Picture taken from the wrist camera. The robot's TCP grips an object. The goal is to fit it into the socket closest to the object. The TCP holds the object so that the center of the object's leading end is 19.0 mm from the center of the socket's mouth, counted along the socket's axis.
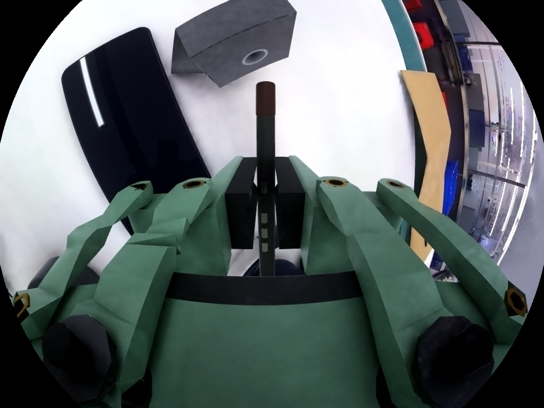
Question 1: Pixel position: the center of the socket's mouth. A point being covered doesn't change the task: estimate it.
(255, 57)
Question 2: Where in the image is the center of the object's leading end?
(265, 83)
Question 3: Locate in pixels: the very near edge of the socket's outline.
(252, 53)
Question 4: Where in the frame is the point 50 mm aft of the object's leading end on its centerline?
(266, 168)
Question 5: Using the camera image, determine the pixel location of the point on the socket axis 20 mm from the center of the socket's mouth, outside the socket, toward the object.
(270, 83)
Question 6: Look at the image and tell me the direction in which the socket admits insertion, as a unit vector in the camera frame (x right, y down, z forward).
[-0.44, -0.86, -0.26]
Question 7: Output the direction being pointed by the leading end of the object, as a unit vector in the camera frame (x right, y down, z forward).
[0.00, -0.96, -0.28]
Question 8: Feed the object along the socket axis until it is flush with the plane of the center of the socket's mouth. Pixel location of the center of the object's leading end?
(251, 58)
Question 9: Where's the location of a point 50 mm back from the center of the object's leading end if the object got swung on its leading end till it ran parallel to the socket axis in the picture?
(303, 160)
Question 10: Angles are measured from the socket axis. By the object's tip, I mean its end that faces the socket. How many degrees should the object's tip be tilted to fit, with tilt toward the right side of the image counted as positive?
-25°
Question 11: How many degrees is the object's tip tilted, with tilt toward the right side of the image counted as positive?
25°
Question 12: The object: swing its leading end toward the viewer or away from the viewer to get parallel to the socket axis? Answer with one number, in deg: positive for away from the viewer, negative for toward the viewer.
-5
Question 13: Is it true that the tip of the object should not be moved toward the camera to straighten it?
No
